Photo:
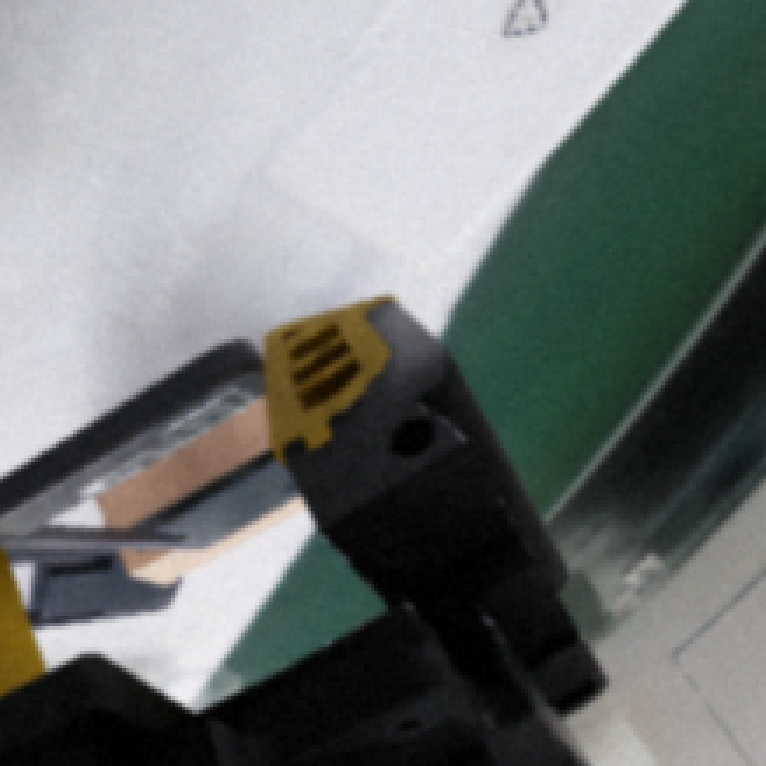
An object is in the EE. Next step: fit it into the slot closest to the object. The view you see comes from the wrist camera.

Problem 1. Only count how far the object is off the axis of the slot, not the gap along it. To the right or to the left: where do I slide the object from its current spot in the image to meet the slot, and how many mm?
To the left, 21.1 mm
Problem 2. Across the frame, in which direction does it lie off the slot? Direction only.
right
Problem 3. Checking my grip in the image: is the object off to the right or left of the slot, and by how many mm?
Right, 21.1 mm
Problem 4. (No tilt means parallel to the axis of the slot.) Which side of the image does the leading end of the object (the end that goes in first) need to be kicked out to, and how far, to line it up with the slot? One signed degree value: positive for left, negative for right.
3°
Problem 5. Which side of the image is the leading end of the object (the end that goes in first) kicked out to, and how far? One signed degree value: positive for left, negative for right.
-3°
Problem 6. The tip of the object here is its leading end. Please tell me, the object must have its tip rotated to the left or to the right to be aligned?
To the left.
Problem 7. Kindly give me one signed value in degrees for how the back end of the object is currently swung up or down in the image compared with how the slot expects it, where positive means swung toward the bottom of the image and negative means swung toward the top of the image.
+8°
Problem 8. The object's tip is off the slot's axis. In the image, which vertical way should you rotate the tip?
Down
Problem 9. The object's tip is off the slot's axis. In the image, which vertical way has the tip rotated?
Up
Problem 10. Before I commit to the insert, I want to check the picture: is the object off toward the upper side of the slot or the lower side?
It's off toward the lower side in the picture.
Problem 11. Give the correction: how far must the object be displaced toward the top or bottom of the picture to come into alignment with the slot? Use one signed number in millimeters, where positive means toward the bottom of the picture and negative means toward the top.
-5.3 mm
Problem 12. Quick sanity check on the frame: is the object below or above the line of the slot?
Below
